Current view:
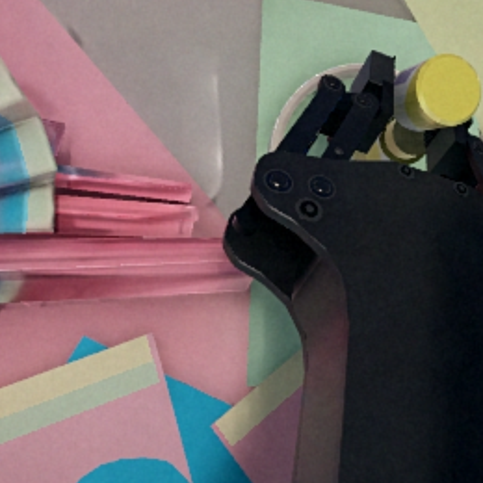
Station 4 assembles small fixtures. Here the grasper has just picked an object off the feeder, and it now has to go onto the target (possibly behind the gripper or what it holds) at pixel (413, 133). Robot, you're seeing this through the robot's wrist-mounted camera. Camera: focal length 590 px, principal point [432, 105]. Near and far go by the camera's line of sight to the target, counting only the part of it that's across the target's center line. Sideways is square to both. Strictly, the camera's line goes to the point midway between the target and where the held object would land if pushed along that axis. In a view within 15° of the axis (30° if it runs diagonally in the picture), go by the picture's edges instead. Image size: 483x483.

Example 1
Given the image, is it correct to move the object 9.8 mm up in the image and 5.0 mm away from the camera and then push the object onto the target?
Not yet. That move goes the wrong way. Swing the object's back end 6° up in the image, pivoting on its leading end. Move the object 9.8 mm down in the image and 5.0 mm away from the camera. Then slide it straight on.
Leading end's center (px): [418, 98]
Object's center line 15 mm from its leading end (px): [438, 92]
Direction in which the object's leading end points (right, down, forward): [-0.42, 0.11, 0.90]
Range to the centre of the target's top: 21.8 cm
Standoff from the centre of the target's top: 30.1 mm
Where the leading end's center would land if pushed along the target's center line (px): [389, 116]
